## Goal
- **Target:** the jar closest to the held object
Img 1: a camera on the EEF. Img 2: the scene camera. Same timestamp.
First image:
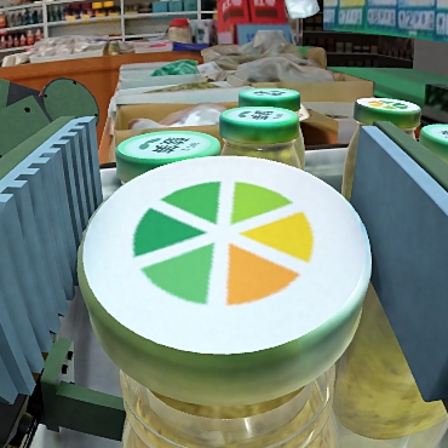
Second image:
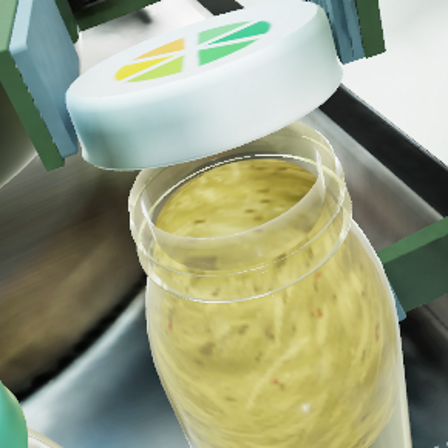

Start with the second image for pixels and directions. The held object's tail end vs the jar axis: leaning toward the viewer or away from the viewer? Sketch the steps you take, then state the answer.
If it were straight, the held object would be seen about 61° from end-on
It's seen about 75° from end-on
Its tail end leans 75 - 61 = 14° away from the viewer, so its leading end points toward the viewer
Answer: Away

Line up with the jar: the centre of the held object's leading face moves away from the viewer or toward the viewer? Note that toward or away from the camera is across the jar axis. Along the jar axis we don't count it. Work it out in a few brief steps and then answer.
The second image: leading end at (208, 112), jar at (226, 174)
The first image: leading end at (224, 281), jar at (226, 344)
Let g be the gap along the axis, d the offset away from the second image's camera, and s the offset to the right in the second image
s ≈ 0.0 mm
In the second image it looks 12.5 mm out along the axis: 0.83 g + 0.56 d = 12.5
In the first image it looks 12.0 mm out along the axis: 0.72 g - 0.69 d + 0.01 s = 12.0
Solving: g = 15.7 mm, d = -1.0 mm
Answer: Away

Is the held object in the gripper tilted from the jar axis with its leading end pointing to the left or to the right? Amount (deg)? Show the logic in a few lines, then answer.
Leading end at (208, 112)
10 mm back along its center line: (194, 62)
If it were straight, that would be at (195, 66)
The difference has a component of 0.2 px to the left
At about 5.36 px/mm, that's 0.2 / 5.36 = 0.0 mm
Its tail end leans asin(0.0 / 10) = 0° that way
Answer: 0 degrees

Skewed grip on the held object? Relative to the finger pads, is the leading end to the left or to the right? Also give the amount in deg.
2 degrees left
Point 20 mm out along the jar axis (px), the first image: (224, 265)
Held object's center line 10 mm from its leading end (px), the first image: (223, 243)
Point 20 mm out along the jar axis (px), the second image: (202, 90)
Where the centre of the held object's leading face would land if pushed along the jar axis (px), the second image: (227, 176)
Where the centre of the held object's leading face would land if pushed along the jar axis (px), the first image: (226, 341)

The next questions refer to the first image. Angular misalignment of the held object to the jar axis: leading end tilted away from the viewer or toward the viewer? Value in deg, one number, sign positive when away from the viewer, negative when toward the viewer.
14

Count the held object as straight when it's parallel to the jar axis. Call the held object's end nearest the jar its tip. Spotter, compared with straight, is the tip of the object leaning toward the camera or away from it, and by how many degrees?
Away from the camera, 14°

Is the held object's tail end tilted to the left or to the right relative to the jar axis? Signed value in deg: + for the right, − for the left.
0

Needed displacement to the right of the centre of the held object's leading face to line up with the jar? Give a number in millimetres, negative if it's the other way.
0.0

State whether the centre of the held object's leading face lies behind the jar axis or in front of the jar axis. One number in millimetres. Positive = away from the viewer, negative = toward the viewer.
0.9
